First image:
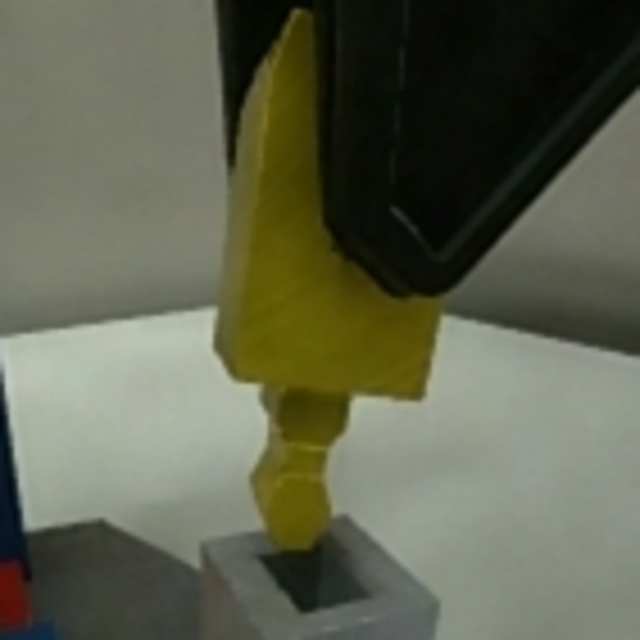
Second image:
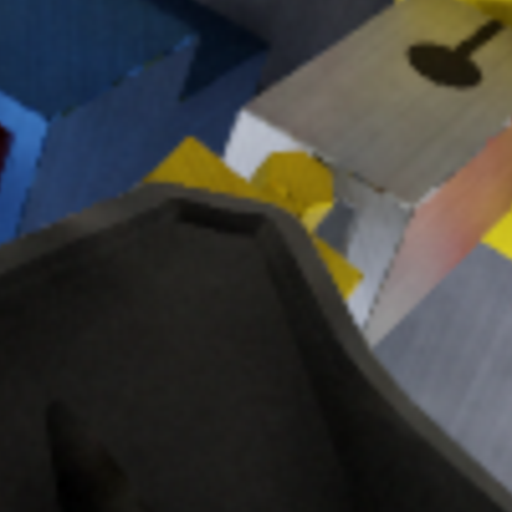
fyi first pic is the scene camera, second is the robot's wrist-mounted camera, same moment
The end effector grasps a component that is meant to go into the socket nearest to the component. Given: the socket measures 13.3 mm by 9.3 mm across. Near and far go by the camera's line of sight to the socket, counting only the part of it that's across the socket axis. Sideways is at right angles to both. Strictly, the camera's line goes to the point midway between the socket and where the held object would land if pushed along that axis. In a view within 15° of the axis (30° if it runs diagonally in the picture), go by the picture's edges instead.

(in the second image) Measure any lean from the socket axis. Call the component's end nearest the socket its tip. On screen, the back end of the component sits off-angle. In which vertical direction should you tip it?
Up
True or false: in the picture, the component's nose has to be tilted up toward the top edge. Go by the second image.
False
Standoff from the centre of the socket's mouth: 2.4 mm
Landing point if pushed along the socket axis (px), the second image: (296, 191)
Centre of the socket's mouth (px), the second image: (292, 242)
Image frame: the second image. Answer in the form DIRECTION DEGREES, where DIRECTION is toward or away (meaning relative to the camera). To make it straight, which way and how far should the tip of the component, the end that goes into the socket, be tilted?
toward 8
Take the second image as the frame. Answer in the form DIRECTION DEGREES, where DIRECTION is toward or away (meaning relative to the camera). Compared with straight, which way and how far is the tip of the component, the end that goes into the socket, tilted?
away 8
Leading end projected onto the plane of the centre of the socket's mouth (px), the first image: (281, 547)
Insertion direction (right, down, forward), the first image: [-0.03, 0.90, 0.43]
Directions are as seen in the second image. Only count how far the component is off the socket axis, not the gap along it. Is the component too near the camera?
Yes
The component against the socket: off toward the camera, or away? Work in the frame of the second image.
toward the camera
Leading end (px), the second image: (285, 200)
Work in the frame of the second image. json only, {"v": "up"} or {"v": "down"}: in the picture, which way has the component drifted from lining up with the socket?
{"v": "up"}
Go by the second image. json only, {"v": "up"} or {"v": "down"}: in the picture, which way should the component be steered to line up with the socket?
{"v": "down"}
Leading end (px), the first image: (282, 530)
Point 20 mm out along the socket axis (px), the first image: (323, 408)
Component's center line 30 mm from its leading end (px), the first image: (321, 279)
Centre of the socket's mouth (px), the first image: (313, 568)
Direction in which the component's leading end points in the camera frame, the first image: [-0.14, 0.95, 0.29]
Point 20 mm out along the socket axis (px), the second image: (187, 329)
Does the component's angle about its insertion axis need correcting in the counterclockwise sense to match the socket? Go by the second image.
Yes.
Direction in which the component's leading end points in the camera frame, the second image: [0.27, -0.24, 0.93]
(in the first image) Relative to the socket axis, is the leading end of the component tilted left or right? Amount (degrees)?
Left, 6°
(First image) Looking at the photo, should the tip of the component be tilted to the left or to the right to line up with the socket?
To the right.
